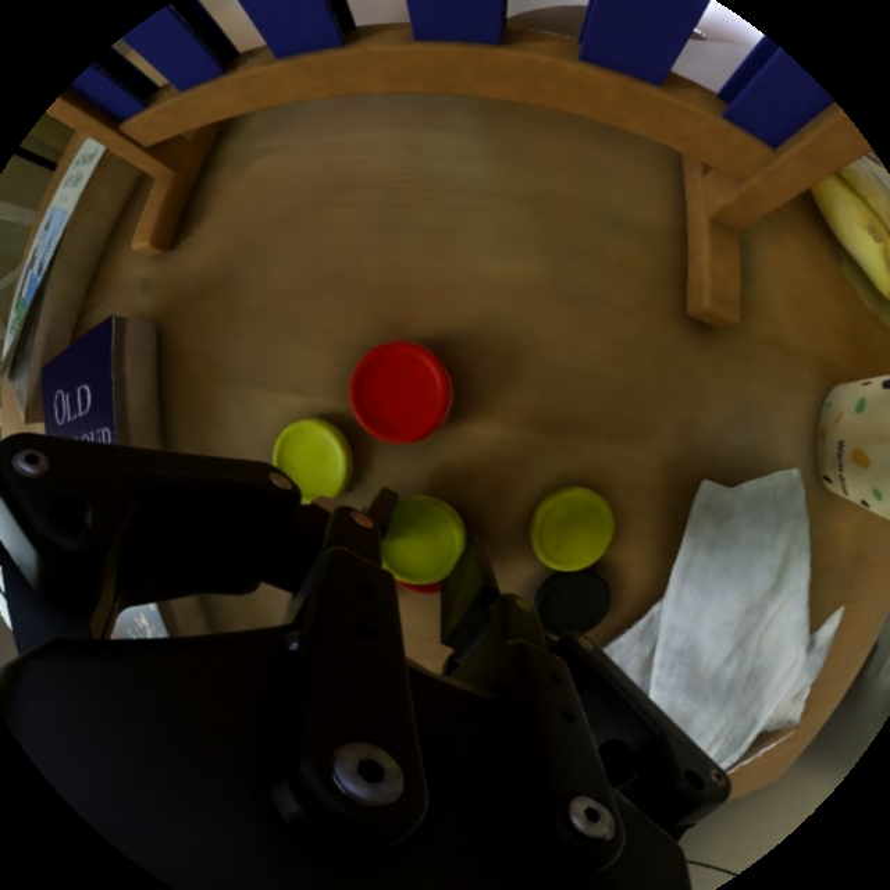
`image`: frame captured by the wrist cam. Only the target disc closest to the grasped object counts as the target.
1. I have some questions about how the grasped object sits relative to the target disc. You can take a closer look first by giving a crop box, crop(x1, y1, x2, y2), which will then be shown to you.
crop(280, 390, 530, 640)
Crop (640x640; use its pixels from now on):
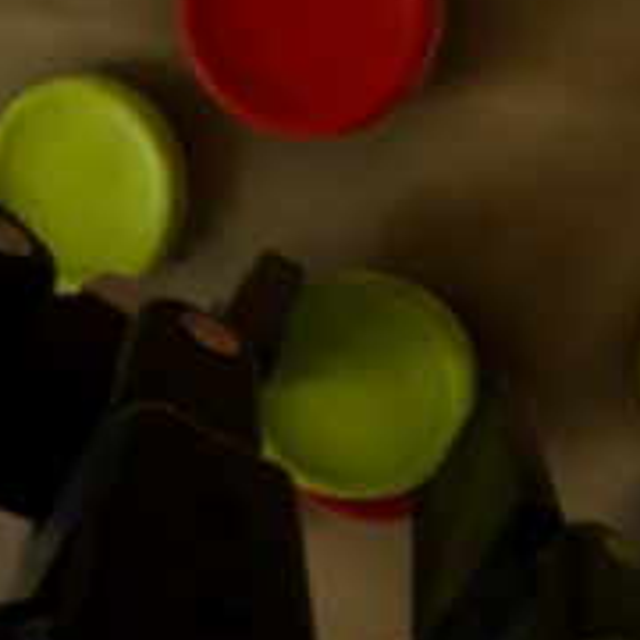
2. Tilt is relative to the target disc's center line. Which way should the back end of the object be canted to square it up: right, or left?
It should be canted left.
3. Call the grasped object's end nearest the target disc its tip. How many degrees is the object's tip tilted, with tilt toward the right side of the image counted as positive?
-6°
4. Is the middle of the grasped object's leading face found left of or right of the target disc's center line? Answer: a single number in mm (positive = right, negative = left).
-4.1
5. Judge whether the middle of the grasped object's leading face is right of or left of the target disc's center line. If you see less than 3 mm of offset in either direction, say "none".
Left
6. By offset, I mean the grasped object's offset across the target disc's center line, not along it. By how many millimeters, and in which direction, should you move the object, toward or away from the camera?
7.3 mm away from the camera
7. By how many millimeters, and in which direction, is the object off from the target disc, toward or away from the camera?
7.3 mm toward the camera
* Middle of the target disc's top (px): x=374, y=428
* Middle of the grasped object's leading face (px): x=359, y=381
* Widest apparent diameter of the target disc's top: 223 px
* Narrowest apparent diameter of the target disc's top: 197 px
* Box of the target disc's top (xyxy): [264, 323, 486, 524]
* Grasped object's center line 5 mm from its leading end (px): x=358, y=395
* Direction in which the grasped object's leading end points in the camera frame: [-0.04, -0.13, 0.99]
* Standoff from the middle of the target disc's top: 2.5 mm
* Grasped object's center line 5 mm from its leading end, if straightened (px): x=354, y=394
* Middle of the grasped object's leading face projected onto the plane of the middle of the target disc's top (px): x=362, y=374
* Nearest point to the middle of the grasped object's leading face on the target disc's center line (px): x=372, y=435
